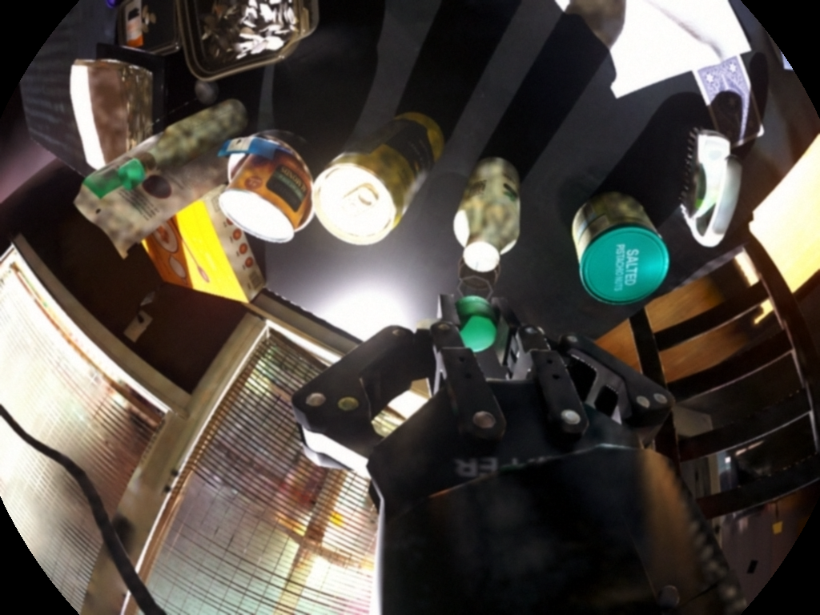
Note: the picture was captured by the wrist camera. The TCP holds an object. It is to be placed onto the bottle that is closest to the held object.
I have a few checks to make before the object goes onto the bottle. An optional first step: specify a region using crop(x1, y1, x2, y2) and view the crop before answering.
crop(400, 250, 520, 370)
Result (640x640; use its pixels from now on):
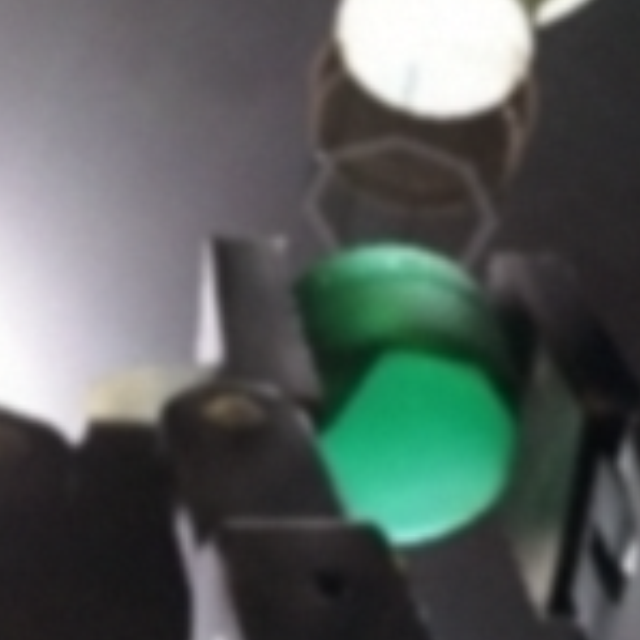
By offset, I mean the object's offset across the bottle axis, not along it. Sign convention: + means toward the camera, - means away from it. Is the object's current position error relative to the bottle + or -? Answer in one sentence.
The error is -.
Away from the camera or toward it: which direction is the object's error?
Away from the camera.
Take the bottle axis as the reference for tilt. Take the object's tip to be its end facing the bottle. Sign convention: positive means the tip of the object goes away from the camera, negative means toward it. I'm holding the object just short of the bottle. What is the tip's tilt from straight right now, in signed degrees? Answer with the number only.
18
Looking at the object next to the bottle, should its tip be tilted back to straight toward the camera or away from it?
Its tip should be tilted back toward the camera.
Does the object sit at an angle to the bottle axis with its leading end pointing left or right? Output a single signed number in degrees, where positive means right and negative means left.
-13
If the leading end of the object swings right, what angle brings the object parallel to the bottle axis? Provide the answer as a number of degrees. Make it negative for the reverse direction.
13
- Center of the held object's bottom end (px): (378, 350)
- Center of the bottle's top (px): (398, 211)
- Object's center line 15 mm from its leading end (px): (397, 431)
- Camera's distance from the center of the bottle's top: 17.5 cm
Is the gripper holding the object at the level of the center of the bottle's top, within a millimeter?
No
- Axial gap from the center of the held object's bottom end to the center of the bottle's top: 10 mm
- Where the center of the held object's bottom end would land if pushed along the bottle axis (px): (392, 284)
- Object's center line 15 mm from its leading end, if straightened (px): (354, 459)
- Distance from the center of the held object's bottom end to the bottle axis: 11 mm
